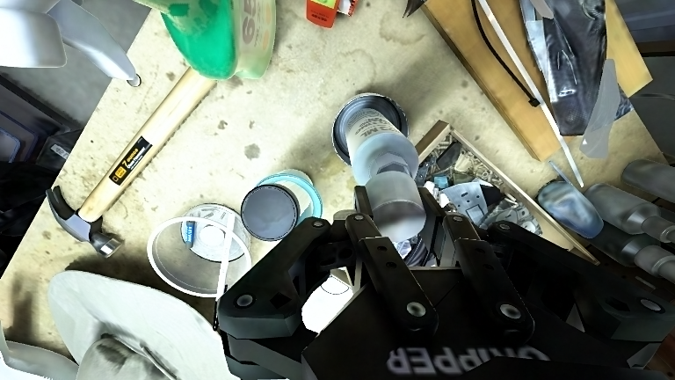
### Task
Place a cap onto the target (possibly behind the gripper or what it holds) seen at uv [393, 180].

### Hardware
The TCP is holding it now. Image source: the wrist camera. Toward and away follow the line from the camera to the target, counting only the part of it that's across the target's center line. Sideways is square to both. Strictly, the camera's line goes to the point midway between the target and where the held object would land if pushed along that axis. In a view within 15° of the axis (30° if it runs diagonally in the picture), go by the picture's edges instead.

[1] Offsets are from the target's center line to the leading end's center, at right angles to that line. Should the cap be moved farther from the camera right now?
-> Yes
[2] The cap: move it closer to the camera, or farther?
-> Farther
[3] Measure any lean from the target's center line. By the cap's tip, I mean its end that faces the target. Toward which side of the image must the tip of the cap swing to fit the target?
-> Left
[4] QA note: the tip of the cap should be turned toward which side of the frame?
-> Left
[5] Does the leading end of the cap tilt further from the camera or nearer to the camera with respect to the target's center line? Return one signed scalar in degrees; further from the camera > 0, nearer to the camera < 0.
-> -14
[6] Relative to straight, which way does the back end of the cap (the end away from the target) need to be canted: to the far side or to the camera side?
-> Camera side
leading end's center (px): (389, 192)
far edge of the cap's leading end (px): (399, 209)
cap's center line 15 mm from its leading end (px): (393, 209)
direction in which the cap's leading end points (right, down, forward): [0.00, -0.64, 0.77]
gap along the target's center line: 21.4 mm
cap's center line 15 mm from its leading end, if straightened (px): (394, 203)
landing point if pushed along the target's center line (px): (383, 179)
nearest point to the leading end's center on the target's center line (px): (400, 193)
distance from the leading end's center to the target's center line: 6.8 mm
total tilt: 17 deg
